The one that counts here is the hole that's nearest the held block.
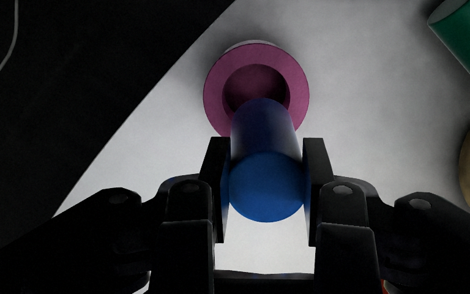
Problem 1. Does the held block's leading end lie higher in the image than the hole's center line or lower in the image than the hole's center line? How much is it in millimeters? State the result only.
Lower, 12.4 mm

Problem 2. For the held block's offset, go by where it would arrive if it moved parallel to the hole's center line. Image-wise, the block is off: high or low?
Low

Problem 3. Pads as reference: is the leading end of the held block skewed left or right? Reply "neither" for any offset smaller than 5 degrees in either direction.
neither

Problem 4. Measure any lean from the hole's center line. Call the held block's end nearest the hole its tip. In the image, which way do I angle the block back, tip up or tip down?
Tip down

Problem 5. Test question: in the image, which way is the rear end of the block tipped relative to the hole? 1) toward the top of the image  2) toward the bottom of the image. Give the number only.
2

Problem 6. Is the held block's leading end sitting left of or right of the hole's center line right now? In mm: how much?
Right, 2.7 mm
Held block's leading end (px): (261, 126)
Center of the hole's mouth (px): (255, 97)
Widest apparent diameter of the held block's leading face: 61 px
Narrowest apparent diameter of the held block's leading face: 56 px
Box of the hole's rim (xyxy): [221, 63, 290, 130]
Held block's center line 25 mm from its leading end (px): (263, 147)
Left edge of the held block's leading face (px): (231, 125)
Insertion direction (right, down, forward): [0.03, -0.28, 0.96]
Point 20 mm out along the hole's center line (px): (256, 105)
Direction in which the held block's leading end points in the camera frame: [0.03, -0.41, 0.91]
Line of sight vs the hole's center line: 10 degrees

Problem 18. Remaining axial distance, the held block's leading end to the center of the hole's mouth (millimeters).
Can't tell exactly from nearly end-on: roughly 0 to 14 mm. A side view would help.
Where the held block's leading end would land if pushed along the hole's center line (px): (261, 122)
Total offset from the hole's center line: 12.7 mm
